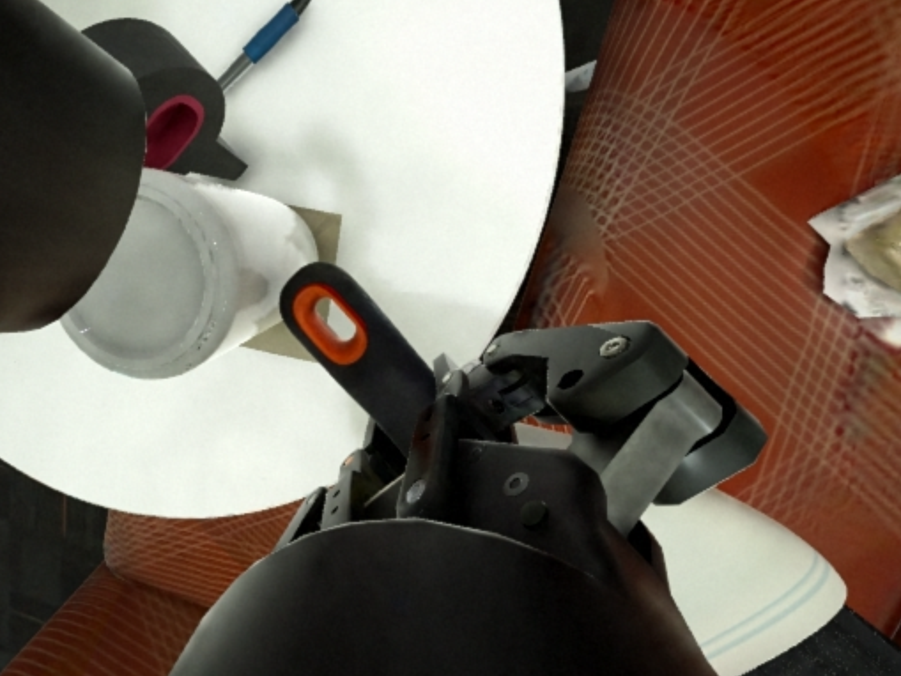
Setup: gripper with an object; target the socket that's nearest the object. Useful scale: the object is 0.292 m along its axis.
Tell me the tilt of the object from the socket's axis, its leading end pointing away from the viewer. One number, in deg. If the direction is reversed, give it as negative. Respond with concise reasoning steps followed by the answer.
If it were straight, the object would be seen about 82° from end-on
It's seen about 82° from end-on
Its back end leans 82 - 82 = 0°
Final answer: 0

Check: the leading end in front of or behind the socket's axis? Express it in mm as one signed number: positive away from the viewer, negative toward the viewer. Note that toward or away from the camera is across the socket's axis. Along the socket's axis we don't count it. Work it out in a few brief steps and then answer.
Leading end at x=293, y=275, socket at x=164, y=140
Gap along the axis ≈ 87.2 mm
Pushed straight in, it lands at x=167, y=140
Its miss has a component of 2.4 px away from the viewer
Scale that way ≈ 1.39 px/mm
Offset = 2.4 / 1.39 = 1.7 mm
Final answer: 1.7

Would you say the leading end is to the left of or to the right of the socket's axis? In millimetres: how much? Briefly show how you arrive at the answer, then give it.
Leading end at x=293, y=275, socket at x=164, y=140
Gap along the axis ≈ 87.2 mm
Pushed straight in, it lands at x=167, y=140
Its miss has a component of 1.5 px to the right
Scale that way ≈ 2.14 px/mm
Offset = 1.5 / 2.14 = 0.7 mm
Final answer: 0.7 mm right

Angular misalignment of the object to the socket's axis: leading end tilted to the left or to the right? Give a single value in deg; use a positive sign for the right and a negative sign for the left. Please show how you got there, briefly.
Leading end at x=293, y=275
50 mm back along its center line: x=369, y=352
If it were straight, that would be at x=367, y=354
The difference has a component of 2.7 px to the right
At about 2.19 px/mm, that's 2.7 / 2.19 = 1.2 mm
Its back end leans asin(1.2 / 50) = 1° that way, so its leading end points to the left
Final answer: -1
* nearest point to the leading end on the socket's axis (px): x=291, y=276
